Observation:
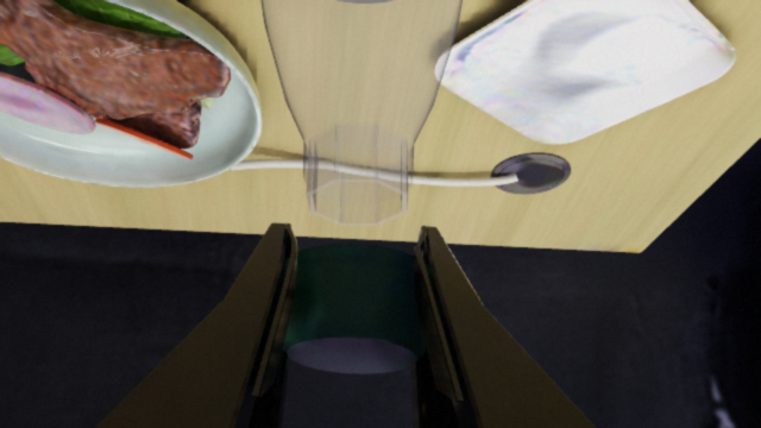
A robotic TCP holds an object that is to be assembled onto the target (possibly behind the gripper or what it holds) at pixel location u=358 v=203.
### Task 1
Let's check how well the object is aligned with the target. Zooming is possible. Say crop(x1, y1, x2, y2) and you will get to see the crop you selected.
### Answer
crop(180, 110, 480, 410)
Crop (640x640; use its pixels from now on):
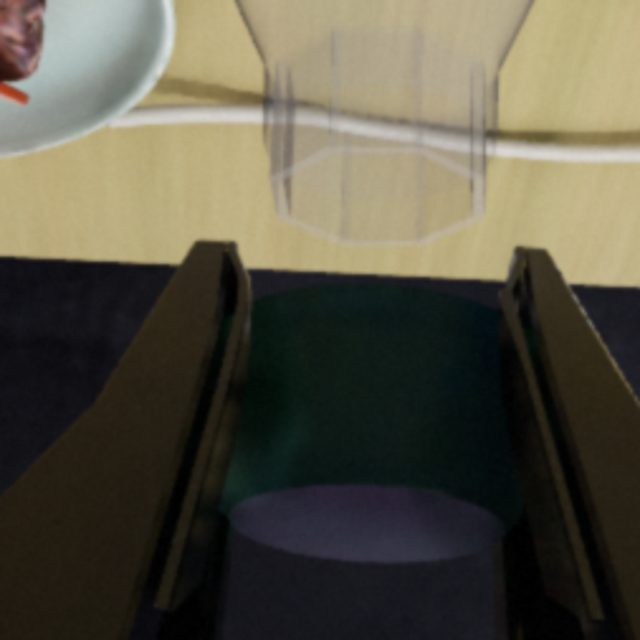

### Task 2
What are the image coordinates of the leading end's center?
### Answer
(377, 348)

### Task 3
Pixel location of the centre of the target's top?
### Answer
(380, 199)

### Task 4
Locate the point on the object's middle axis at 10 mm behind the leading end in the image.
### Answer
(371, 441)

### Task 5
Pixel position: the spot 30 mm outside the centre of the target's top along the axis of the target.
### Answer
(374, 462)

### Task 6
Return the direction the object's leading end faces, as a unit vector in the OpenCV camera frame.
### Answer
[0.04, -0.89, 0.45]

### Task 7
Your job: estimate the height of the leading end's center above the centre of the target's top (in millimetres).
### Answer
18.8

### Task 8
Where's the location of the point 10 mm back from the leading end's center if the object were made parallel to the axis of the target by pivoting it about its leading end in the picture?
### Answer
(375, 441)

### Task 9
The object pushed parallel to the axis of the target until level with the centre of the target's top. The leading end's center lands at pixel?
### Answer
(380, 186)

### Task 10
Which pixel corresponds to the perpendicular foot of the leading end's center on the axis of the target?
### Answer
(376, 358)

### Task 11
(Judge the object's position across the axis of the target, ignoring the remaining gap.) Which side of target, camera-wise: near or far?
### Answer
Near.

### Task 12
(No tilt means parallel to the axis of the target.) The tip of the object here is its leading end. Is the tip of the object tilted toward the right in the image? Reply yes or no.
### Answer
yes

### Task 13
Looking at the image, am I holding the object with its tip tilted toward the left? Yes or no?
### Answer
No

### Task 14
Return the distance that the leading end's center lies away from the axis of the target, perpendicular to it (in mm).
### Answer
3.0
